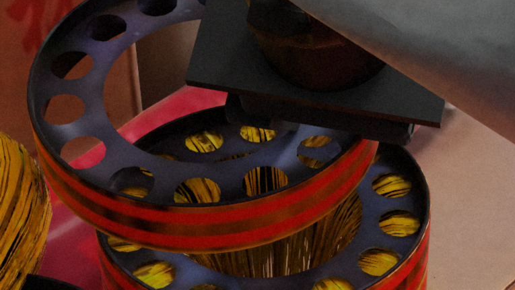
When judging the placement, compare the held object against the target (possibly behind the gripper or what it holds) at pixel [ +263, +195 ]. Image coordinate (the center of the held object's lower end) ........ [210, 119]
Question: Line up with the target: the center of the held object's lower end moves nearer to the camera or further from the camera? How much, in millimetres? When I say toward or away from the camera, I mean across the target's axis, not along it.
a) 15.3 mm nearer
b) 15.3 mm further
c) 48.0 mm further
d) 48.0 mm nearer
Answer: a

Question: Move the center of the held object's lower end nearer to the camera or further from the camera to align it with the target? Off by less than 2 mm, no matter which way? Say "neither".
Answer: Nearer

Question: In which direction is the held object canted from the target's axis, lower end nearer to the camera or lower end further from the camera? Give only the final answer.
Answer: Further

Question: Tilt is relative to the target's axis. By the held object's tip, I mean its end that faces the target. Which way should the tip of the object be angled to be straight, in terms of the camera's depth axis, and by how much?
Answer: Toward the camera, 10.1°

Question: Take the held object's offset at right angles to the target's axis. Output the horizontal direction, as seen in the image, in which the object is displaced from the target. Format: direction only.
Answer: left

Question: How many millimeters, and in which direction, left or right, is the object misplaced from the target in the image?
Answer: 23.9 mm, left

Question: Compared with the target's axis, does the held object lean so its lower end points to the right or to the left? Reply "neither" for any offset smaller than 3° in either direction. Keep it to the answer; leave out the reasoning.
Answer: neither

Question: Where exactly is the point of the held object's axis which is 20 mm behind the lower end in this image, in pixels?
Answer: [207, 90]

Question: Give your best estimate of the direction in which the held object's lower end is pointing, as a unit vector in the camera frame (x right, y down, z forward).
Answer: [-0.01, 0.72, 0.70]

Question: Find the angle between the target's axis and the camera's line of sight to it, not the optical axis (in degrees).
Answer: 51.3°

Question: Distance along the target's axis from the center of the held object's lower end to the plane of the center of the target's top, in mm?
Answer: 36.5 mm

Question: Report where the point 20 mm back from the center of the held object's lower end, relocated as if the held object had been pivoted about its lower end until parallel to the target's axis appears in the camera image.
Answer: [208, 85]

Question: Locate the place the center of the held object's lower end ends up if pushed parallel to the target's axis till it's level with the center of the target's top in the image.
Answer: [214, 179]

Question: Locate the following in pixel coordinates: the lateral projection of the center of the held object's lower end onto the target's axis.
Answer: [261, 135]

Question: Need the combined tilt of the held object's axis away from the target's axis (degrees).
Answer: 10.1°
